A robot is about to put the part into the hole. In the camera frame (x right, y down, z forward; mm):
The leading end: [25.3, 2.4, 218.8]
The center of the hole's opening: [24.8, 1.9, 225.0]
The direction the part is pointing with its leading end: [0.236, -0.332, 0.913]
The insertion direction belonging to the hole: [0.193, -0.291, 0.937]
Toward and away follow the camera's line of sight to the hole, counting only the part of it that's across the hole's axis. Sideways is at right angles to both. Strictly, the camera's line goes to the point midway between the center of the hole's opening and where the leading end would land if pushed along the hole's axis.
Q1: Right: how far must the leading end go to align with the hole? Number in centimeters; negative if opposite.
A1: -0.13
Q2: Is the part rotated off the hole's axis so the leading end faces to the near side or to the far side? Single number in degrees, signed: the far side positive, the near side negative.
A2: -3
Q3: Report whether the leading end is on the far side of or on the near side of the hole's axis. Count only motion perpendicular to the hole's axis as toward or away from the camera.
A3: Near side
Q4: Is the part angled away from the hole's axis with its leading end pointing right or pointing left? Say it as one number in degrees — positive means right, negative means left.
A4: 2
